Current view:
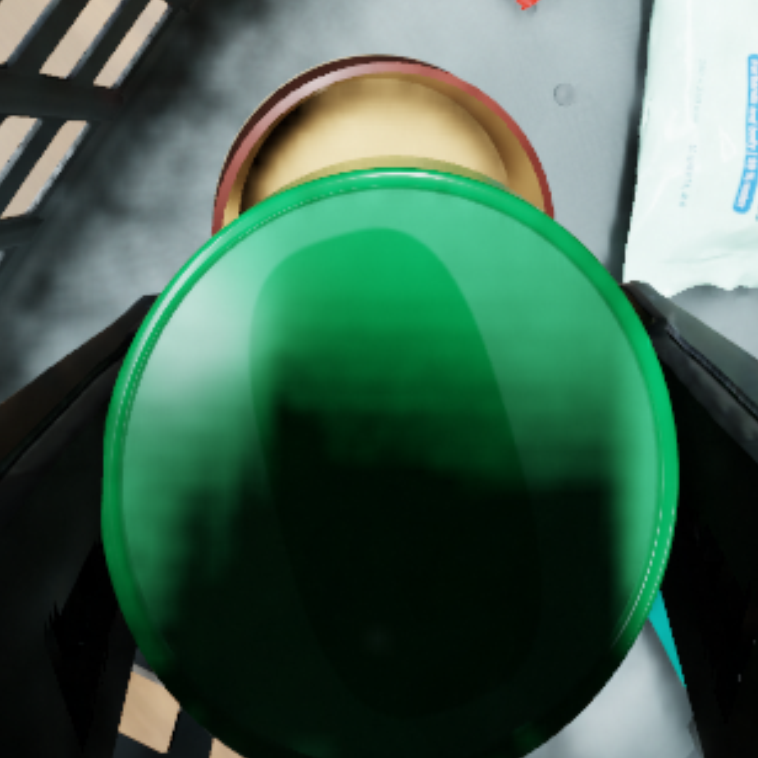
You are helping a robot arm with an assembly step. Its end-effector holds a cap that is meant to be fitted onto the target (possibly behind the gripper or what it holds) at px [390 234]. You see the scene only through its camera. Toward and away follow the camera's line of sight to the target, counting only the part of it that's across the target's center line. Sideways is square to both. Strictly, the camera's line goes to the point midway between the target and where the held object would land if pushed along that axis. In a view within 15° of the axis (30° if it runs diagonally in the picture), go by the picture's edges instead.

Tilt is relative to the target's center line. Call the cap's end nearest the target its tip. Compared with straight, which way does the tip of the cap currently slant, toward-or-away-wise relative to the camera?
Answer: Away from the camera
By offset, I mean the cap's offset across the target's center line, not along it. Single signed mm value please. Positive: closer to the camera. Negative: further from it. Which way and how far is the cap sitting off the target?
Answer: -18.0
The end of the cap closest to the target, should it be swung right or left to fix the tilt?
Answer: It should be swung left.
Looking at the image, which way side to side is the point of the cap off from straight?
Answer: Right
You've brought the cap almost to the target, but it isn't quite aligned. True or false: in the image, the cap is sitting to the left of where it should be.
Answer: True
